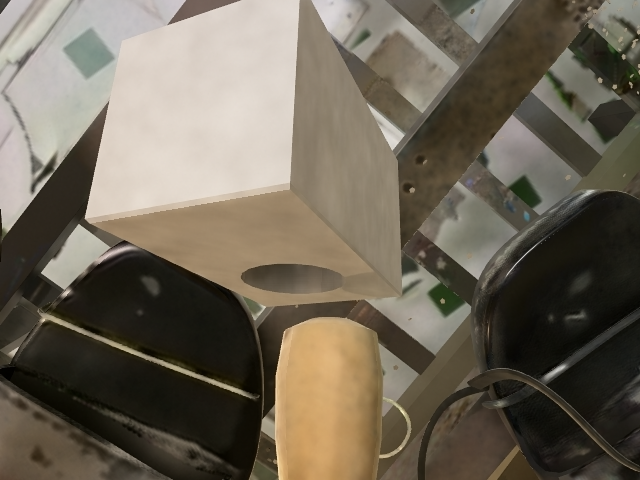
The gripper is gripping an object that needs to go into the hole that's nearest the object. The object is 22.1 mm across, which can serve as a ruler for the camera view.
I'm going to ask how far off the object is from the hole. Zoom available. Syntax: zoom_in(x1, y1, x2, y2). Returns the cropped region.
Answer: zoom_in(200, 180, 500, 480)
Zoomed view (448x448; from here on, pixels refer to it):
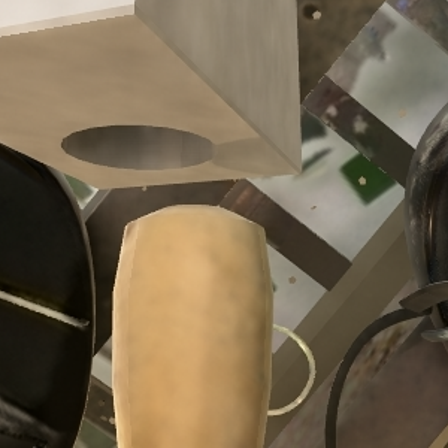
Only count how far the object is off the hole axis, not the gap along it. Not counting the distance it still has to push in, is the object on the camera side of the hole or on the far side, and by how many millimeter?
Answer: On the camera side, 3.0 mm.
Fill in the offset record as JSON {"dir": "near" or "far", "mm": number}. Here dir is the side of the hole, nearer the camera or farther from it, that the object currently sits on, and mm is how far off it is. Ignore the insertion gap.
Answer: {"dir": "near", "mm": 3.0}
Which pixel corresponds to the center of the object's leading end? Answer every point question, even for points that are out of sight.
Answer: (195, 211)
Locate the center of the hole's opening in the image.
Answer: (139, 149)
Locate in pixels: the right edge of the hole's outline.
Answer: (218, 152)
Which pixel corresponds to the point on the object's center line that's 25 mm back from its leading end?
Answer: (191, 398)
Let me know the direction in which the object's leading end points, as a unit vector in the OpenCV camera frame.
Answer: [0.03, -0.93, 0.36]
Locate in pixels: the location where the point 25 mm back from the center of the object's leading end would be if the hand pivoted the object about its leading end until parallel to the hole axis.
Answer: (192, 398)
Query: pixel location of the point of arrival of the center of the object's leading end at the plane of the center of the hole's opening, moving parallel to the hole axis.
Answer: (196, 145)
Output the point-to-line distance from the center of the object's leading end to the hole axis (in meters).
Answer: 0.0091 m
